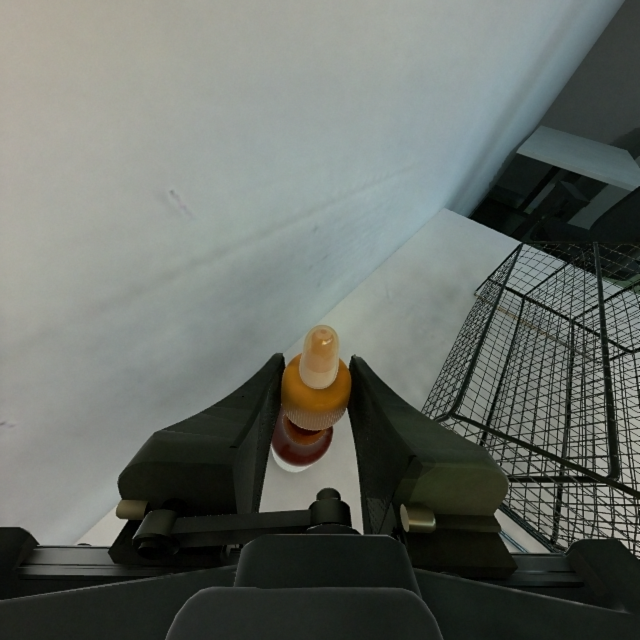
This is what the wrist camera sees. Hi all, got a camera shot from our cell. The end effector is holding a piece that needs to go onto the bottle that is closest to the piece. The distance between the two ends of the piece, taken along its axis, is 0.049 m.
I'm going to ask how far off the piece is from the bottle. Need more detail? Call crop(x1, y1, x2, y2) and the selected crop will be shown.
crop(220, 280, 380, 440)
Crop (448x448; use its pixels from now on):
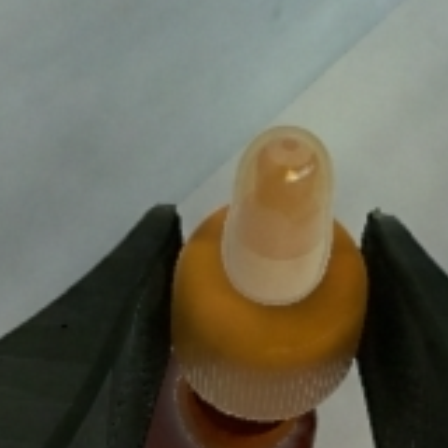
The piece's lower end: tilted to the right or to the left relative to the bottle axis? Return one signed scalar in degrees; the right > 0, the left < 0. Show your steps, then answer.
Lower end at (265, 324)
30 mm back along its center line: (276, 224)
If it were straight, that would be at (291, 253)
The difference has a component of 14.4 px to the left
At about 7.09 px/mm, that's 14.4 / 7.09 = 2.0 mm
Its tail end leans asin(2.0 / 30) = 4° that way, so its lower end points to the right
Answer: 4
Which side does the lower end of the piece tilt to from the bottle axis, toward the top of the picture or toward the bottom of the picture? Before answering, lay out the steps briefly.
Lower end at (265, 324)
30 mm back along its center line: (276, 224)
If it were straight, that would be at (291, 253)
The difference has a component of 29.9 px toward the top of the picture
At about 6.6 px/mm, that's 29.9 / 6.6 = 4.5 mm
Its tail end leans asin(4.5 / 30) = 9° that way, so its lower end points toward the bottom of the picture
Answer: down
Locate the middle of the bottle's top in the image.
(247, 373)
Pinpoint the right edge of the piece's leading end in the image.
(357, 325)
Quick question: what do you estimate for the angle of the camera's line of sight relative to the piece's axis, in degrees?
27°
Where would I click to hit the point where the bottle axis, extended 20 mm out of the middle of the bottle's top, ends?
(257, 345)
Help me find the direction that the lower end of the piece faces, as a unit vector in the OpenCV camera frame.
[-0.07, 0.71, 0.70]
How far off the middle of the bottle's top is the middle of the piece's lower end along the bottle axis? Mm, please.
Hard to tell from nearly end-on: probably 25 to 41 mm. A side view would help.
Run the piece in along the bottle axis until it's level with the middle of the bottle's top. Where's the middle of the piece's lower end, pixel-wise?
(247, 372)
